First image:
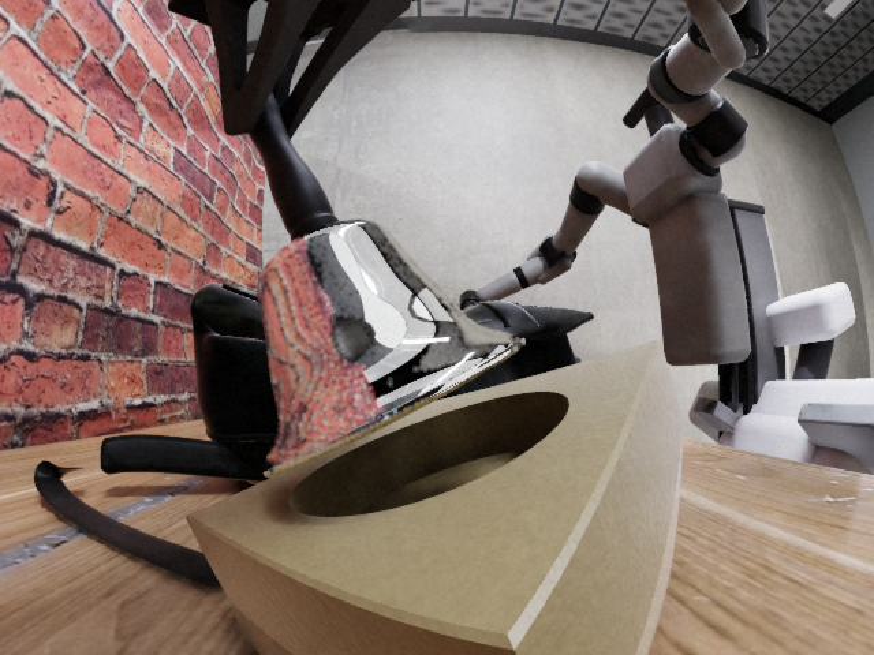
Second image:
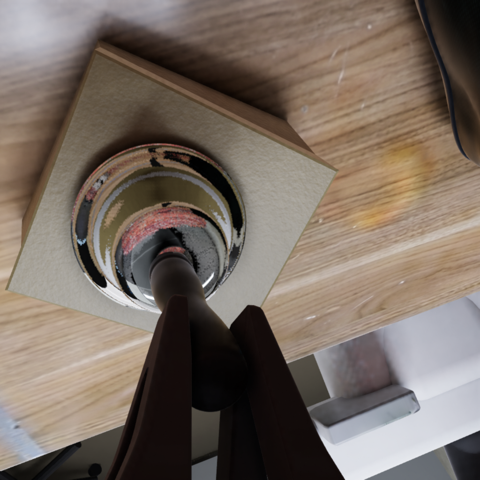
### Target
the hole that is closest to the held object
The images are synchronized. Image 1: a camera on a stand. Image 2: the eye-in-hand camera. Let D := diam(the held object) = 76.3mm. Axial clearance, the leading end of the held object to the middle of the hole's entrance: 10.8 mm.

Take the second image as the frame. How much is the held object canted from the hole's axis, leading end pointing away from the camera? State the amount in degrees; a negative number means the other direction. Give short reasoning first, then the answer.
If it were straight, the held object would be seen about 22° from end-on
It's seen about 14° from end-on
Its rear end leans 22 - 14 = 8° closer to the camera, so its leading end points farther from the camera
Final answer: +8
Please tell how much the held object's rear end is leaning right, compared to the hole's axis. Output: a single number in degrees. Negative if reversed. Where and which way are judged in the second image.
+3
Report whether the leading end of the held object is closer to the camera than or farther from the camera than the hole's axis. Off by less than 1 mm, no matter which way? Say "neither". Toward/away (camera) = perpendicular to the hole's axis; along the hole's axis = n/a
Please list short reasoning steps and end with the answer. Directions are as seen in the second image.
The second image: leading end at (161, 230), hole at (164, 228)
The first image: leading end at (397, 413), hole at (426, 444)
Let g be the gap along the axis, d the offset away from the second image's camera, and s the offset to the right in the second image
s ≈ -1.4 mm
In the second image it looks 0.5 mm out along the axis: 0.38 g + 0.93 d + 0.01 s = 0.5
In the first image it looks 10.4 mm out along the axis: 0.97 g - 0.06 d + 0.22 s = 10.4
Solving: g = 10.8 mm, d = -3.9 mm
Final answer: closer
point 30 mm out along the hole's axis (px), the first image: (387, 340)
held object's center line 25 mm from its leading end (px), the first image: (355, 330)
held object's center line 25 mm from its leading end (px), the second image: (166, 245)
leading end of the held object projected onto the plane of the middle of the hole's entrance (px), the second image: (160, 221)
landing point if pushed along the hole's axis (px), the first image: (411, 450)
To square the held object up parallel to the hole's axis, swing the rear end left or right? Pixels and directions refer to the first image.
right
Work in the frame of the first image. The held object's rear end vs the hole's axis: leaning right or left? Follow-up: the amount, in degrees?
7° left
